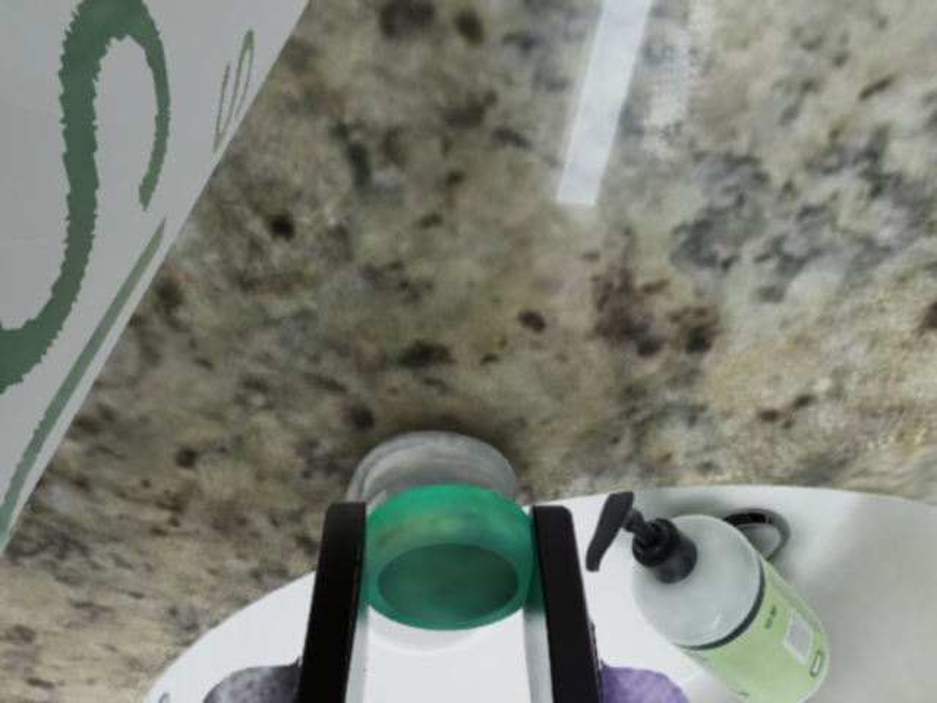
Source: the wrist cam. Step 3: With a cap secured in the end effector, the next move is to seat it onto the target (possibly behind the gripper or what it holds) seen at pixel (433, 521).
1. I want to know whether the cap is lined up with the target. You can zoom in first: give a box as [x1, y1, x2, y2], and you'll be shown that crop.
[270, 343, 630, 703]
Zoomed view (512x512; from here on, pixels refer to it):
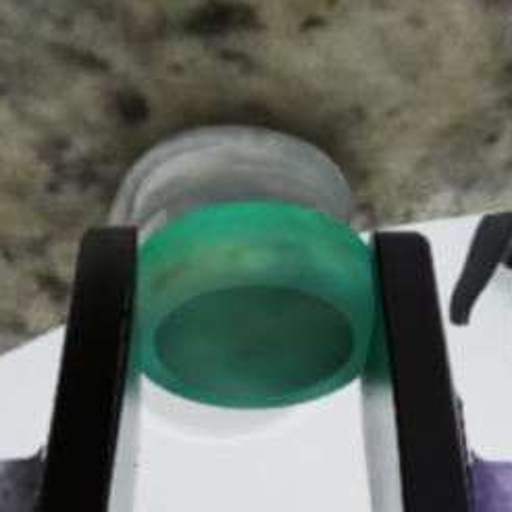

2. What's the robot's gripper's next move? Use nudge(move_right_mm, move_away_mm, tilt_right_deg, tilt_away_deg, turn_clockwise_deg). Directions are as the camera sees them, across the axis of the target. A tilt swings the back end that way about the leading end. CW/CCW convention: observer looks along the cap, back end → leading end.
nudge(-2.8, 1.9, -1, 0, 0)

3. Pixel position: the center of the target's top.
(233, 253)

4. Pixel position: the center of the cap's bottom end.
(254, 280)

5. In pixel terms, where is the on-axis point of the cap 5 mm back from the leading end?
(254, 315)

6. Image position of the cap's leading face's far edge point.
(252, 349)

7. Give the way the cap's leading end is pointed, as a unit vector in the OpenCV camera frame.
[-0.03, -0.64, 0.77]

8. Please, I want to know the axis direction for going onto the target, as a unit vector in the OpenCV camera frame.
[-0.02, -0.63, 0.77]

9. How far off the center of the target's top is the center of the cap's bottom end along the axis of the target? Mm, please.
5.5 mm

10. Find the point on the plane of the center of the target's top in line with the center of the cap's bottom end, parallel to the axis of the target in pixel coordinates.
(254, 244)

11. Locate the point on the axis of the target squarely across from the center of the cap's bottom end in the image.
(231, 289)
